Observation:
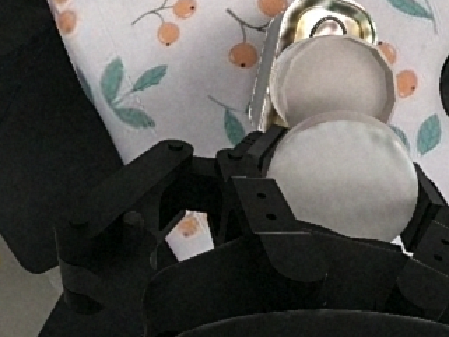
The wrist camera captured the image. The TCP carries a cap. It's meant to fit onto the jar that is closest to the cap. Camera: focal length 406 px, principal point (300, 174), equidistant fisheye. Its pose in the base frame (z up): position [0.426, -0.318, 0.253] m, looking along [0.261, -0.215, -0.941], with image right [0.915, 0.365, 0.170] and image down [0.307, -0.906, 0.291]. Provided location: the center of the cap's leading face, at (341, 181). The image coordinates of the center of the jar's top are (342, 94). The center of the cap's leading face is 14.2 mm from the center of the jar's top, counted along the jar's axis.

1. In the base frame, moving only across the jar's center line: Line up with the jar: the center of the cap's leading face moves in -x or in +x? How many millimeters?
8.1 mm -x
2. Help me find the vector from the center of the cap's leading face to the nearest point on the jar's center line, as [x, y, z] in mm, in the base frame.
[-8.1, 30.4, 0.0]
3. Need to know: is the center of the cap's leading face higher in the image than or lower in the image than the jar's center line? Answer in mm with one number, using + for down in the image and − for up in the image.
+31.2
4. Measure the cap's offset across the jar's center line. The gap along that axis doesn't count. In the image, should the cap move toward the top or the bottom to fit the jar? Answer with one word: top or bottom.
top
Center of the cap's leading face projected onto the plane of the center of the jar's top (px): (332, 171)
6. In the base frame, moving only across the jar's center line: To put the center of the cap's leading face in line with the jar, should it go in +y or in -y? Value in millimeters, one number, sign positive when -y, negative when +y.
-30.4
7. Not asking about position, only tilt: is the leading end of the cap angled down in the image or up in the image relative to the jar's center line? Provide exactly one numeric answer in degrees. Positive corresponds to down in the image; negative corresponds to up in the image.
-5
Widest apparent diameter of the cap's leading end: 144 px
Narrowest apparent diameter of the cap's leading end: 132 px
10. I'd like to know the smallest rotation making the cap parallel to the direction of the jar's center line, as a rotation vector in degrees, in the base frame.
[-10, 11, 0]
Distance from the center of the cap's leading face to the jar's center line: 31.5 mm
